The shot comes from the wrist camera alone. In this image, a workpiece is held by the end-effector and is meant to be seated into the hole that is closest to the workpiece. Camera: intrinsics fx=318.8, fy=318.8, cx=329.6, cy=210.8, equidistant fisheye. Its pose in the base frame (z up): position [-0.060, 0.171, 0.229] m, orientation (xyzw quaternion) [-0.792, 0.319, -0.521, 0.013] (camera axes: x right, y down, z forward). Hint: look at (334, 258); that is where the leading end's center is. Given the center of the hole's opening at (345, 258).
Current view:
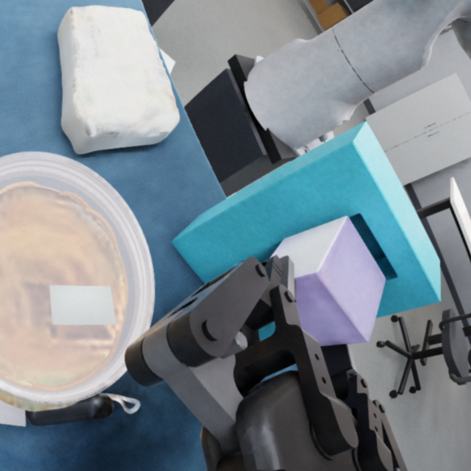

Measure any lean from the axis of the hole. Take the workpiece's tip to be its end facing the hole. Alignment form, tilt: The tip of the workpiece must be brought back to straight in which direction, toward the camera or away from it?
The tip must be brought back 3° away from the camera.
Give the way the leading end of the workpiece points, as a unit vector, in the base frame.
[1.00, 0.00, 0.07]
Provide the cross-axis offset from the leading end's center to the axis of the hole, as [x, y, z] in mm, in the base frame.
[0.0, -4.4, 4.8]
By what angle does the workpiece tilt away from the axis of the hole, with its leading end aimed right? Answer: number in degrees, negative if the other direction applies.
+3
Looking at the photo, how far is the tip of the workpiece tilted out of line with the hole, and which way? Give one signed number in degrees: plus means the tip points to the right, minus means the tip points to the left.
3°
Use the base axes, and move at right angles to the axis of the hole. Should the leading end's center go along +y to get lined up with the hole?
no
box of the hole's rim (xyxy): [292, 212, 398, 295]
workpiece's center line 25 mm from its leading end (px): (321, 285)
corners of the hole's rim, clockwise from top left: (292, 240), (360, 212), (398, 277), (333, 295)
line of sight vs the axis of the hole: 40 degrees
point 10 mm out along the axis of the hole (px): (341, 268)
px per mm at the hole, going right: 1.6
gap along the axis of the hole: 2.4 mm
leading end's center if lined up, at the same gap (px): (344, 261)
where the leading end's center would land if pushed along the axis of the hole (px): (335, 255)
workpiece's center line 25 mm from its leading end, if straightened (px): (323, 284)
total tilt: 4 degrees
